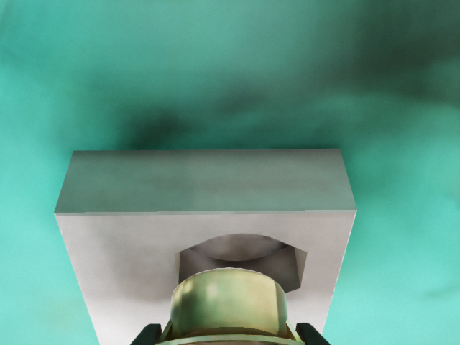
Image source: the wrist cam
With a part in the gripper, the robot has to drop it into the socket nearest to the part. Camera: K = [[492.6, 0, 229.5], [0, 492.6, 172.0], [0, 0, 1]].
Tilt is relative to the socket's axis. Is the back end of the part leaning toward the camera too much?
No

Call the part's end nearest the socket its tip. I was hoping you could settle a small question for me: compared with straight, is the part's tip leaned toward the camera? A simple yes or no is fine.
Yes

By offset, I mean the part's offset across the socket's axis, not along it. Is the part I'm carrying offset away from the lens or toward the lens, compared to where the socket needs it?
It's offset away from the lens.

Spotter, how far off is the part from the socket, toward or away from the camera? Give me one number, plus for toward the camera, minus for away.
-2 mm

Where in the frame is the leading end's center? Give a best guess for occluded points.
(228, 291)

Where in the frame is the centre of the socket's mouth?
(240, 271)

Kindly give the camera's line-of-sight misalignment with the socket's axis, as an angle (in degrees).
55

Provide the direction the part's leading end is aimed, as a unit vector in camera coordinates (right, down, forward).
[-0.02, -0.75, 0.66]

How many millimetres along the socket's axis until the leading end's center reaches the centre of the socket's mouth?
4 mm

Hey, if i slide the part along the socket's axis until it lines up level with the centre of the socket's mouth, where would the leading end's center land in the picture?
(228, 277)

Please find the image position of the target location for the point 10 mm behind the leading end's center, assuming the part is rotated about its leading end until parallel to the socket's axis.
(229, 330)
